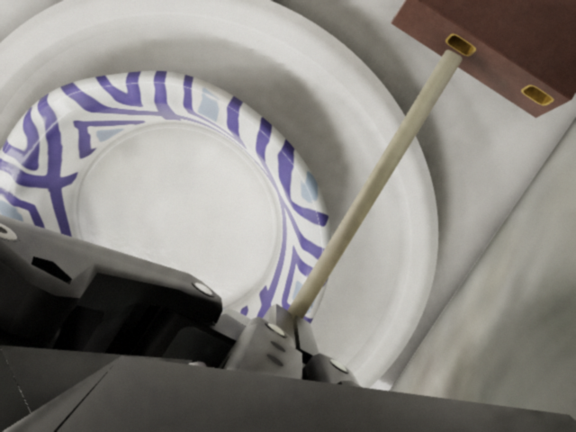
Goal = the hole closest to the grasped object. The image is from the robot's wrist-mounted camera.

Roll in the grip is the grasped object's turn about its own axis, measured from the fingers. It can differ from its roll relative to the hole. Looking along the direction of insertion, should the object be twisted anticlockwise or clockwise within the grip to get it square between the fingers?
clockwise
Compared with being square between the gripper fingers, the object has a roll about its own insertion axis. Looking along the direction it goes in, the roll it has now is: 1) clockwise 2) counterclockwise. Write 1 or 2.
2
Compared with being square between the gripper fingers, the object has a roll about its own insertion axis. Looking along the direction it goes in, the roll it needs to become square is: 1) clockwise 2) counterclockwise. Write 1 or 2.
1
